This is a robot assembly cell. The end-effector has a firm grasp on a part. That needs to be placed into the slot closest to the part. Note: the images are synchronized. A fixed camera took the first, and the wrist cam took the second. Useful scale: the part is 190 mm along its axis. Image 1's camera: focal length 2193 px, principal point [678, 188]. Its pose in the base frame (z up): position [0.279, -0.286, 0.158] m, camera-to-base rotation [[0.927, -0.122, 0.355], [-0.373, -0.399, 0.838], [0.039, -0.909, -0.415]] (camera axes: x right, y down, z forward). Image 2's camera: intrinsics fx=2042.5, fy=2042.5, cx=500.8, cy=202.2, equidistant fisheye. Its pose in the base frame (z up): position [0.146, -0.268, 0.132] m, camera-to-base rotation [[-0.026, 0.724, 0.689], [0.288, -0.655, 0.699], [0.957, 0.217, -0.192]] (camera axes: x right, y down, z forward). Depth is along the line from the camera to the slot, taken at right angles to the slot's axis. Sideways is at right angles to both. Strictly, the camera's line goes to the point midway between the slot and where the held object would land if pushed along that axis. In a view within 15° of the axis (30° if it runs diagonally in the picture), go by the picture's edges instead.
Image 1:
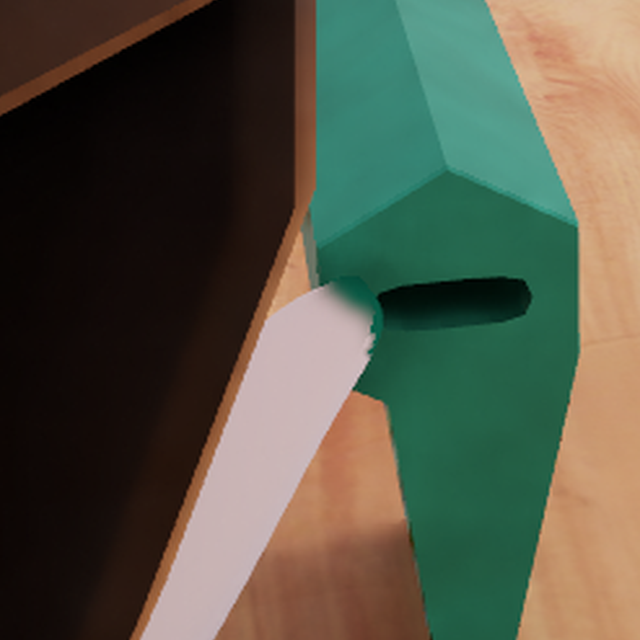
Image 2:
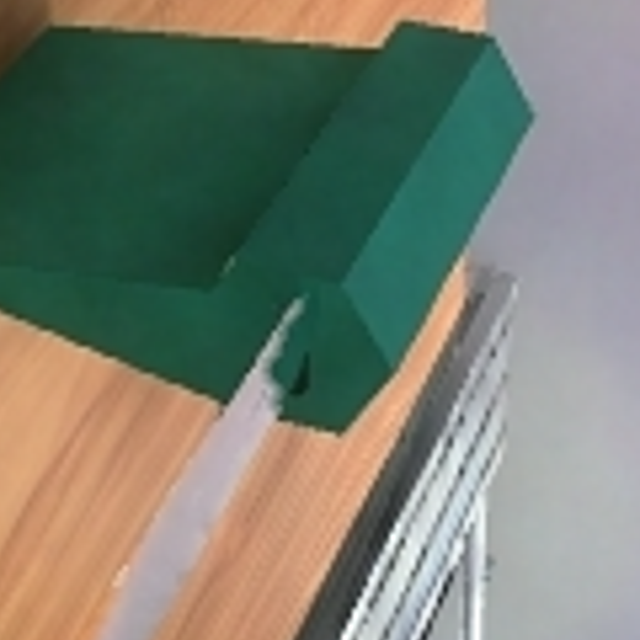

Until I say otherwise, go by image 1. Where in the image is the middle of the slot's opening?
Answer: [452, 304]
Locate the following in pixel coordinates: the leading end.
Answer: [351, 280]
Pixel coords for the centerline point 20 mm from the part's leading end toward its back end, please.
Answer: [297, 361]
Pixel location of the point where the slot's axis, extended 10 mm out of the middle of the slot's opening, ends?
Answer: [466, 356]
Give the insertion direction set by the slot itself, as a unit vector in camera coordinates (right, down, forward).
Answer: [-0.22, -0.41, 0.88]
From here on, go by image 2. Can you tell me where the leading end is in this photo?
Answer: [315, 306]
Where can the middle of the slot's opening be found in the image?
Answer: [289, 350]
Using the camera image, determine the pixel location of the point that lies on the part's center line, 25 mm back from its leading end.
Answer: [268, 384]
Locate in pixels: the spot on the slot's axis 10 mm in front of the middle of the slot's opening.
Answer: [258, 399]
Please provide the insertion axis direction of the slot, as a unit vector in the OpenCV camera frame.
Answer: [0.28, -0.53, 0.80]
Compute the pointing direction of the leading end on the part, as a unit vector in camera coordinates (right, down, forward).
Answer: [0.12, -0.29, 0.95]
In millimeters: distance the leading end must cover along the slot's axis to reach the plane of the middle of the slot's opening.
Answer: 1.8 mm
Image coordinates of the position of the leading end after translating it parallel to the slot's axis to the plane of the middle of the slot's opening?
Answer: [321, 297]
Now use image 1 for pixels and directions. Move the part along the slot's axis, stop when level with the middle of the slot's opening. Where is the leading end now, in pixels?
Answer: [349, 271]
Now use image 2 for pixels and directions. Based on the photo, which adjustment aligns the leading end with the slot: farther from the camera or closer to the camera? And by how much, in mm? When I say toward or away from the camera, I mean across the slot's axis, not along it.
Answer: 10.1 mm farther
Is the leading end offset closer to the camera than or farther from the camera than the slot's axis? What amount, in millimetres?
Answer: 10.1 mm closer
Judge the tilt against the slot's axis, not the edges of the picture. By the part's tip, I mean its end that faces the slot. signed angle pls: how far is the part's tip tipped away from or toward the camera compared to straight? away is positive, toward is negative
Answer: +18.9°
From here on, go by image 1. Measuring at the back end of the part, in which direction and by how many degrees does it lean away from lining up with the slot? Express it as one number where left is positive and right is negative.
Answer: +15.4°
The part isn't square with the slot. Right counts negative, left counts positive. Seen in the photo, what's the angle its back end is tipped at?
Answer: 15.4°
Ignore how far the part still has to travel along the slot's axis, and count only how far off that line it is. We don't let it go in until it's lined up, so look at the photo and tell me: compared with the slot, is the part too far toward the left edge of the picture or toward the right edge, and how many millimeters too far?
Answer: Toward the left edge, 8.3 mm
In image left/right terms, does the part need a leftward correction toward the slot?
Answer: No
